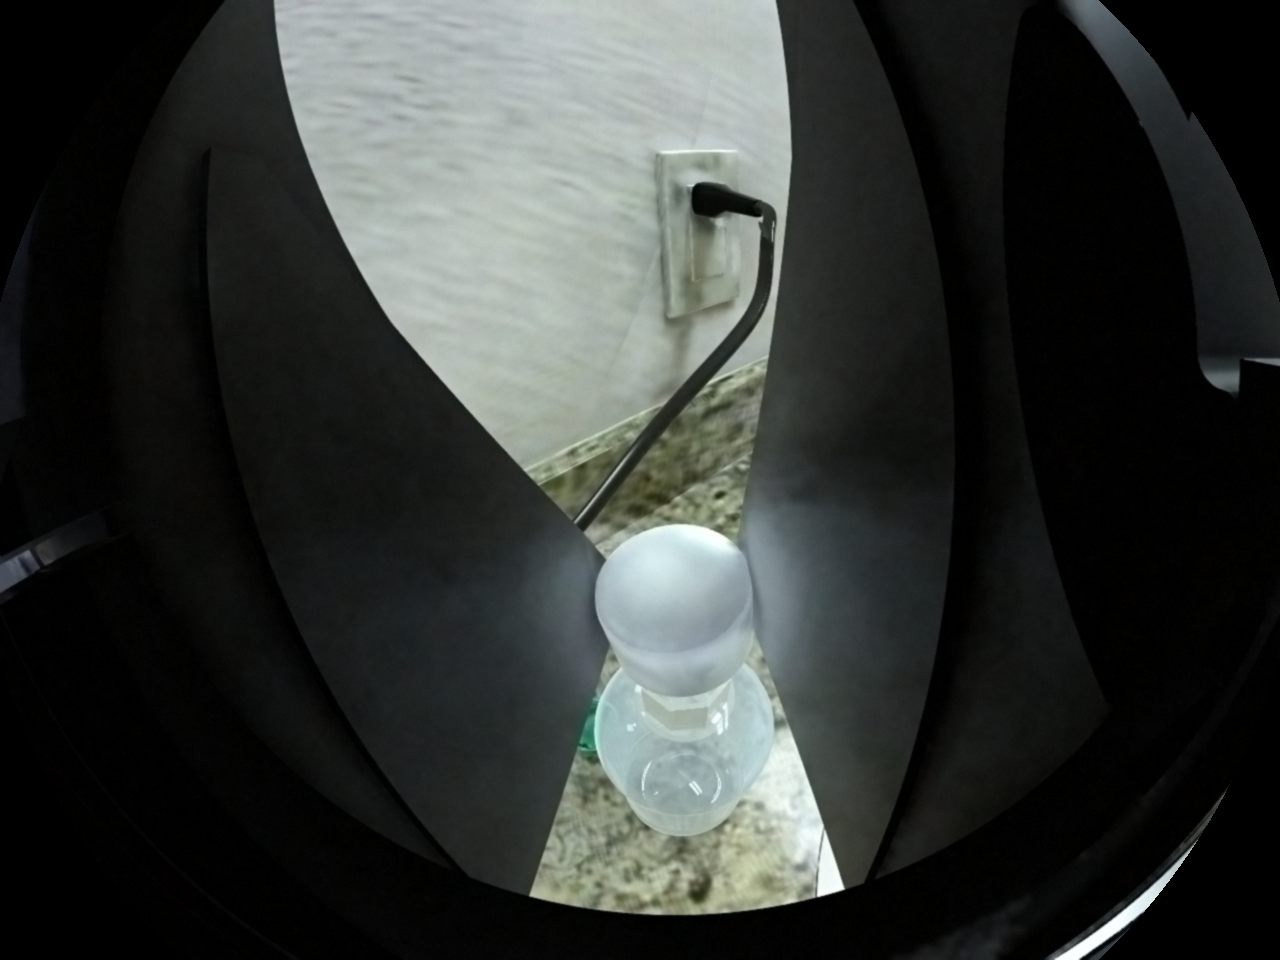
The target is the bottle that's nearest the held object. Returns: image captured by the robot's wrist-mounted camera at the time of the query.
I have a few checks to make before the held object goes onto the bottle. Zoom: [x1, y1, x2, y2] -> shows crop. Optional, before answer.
[610, 520, 870, 780]
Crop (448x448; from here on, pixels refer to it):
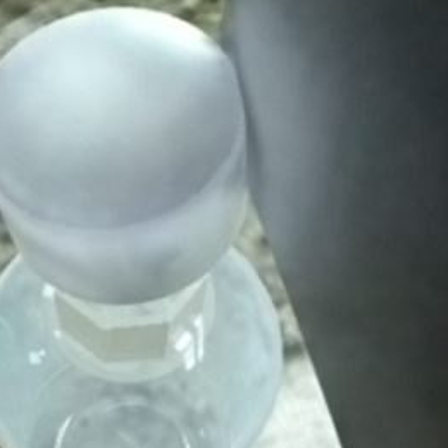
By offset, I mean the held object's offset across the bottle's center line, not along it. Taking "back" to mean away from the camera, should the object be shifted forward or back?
back
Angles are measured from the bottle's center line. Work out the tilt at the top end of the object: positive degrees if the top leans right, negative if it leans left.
-6°
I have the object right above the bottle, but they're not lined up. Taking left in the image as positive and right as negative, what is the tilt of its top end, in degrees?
6°
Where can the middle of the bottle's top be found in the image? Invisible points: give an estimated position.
(128, 255)
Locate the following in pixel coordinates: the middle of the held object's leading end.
(126, 194)
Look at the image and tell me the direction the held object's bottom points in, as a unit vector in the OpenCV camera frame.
[0.19, 0.74, 0.65]
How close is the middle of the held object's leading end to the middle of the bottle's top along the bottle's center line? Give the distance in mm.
20.6 mm
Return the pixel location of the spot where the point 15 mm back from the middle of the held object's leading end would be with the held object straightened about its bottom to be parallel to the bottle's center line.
(125, 124)
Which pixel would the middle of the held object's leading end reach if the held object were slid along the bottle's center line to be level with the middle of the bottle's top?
(126, 265)
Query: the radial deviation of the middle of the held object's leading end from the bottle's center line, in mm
1.6 mm
